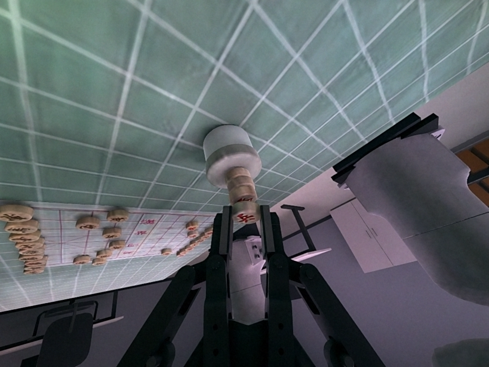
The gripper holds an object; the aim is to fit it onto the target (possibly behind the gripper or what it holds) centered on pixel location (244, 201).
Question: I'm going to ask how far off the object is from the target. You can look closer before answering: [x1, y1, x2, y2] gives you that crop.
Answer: [190, 150, 290, 250]
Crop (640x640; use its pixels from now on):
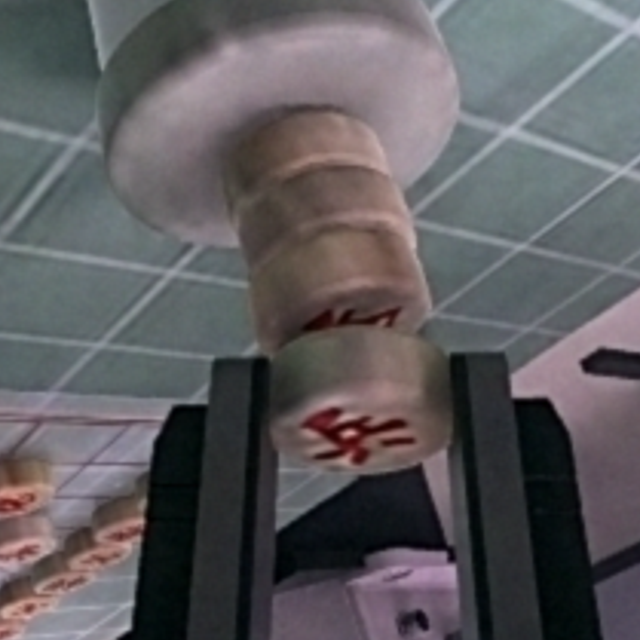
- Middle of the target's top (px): (348, 332)
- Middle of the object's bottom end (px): (360, 369)
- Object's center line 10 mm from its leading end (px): (361, 437)
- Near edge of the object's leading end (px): (348, 320)
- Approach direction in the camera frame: [-0.26, -0.82, 0.51]
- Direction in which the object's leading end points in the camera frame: [-0.01, -0.80, 0.60]
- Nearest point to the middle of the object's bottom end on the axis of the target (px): (361, 376)
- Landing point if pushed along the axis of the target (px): (346, 324)

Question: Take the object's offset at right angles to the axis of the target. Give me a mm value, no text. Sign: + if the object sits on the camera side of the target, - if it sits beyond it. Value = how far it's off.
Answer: 2

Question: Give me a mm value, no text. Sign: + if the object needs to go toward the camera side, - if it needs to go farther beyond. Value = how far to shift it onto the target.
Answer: -2

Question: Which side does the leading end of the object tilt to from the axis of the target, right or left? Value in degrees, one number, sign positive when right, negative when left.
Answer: 14

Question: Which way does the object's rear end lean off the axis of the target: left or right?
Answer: Left

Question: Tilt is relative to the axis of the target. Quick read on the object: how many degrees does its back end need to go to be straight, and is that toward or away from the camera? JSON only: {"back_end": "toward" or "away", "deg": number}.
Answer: {"back_end": "away", "deg": 7}

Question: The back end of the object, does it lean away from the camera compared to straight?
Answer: No
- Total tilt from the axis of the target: 15°
